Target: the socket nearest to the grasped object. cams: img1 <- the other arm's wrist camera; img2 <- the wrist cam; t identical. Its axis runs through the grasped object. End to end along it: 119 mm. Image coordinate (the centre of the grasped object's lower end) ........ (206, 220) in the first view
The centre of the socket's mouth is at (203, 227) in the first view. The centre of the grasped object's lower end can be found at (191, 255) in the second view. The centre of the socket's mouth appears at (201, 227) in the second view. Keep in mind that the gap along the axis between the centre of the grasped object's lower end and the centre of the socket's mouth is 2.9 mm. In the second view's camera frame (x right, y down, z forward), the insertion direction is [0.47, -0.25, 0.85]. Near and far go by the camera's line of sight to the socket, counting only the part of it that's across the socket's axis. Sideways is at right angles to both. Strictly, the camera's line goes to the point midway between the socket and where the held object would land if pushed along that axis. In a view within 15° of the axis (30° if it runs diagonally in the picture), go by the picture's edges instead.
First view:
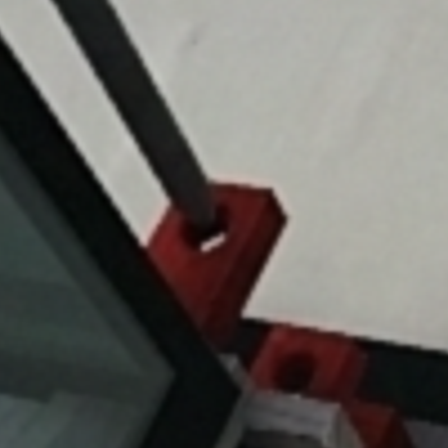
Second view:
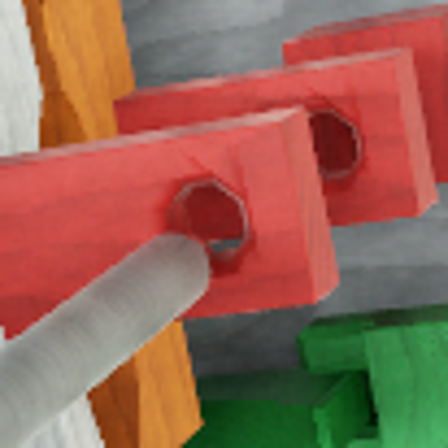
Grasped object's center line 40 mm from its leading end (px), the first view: (110, 52)
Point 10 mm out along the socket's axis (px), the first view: (180, 190)
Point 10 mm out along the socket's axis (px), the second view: (169, 248)
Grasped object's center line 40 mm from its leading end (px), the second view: (54, 363)
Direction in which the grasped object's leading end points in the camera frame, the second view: [0.46, -0.27, 0.85]
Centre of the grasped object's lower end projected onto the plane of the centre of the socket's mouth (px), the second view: (200, 249)
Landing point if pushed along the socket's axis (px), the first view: (212, 231)
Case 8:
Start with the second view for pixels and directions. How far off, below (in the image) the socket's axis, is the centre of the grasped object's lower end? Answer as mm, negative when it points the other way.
+2
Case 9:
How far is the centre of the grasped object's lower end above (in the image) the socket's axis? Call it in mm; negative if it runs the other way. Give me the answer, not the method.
-2
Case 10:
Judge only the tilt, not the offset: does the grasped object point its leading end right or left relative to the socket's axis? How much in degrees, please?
Left, 1°
